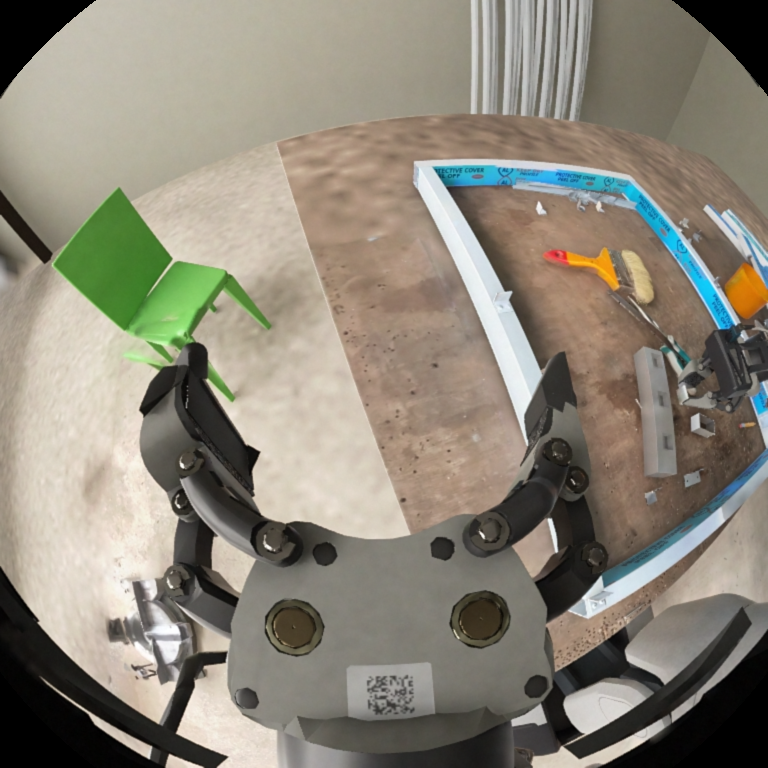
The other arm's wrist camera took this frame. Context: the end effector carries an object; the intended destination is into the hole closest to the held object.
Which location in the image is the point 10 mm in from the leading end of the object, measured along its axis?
(686,394)
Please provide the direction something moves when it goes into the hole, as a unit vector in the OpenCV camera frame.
[0.02, 0.40, 0.92]
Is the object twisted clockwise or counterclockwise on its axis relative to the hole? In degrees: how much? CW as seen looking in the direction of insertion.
Can't tell exactly from this view: probably between 6.0° clockwise and 22.0° counterclockwise. I'd look again from closer, or from another side.
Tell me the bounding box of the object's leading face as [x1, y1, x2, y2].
[676, 390, 687, 404]
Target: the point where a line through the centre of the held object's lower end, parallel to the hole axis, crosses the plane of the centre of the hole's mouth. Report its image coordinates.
(670,404)
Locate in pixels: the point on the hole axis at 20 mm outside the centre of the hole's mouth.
(671,393)
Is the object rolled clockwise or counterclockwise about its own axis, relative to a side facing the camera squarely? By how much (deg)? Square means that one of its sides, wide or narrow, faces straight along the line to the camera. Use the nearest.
Hard to tell from this view: somewhere between 43.0° clockwise and 15.0° clockwise. A closer look or another angle would help.
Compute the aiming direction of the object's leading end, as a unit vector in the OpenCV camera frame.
[0.09, 0.40, 0.91]
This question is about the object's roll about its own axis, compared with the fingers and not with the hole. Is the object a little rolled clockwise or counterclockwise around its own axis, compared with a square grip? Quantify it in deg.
Unclear from this view: somewhere between 10.0° clockwise and 18.0° counterclockwise. A closer look or another angle would help.
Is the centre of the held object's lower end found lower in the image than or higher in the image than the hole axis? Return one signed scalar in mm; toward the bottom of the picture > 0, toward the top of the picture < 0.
11.9
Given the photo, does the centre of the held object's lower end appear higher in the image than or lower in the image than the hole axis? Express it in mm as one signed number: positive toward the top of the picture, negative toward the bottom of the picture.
-11.9
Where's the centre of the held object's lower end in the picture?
(682,397)
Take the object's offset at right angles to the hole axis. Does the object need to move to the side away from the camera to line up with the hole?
No
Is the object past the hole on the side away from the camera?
Yes
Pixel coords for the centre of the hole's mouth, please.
(663,399)
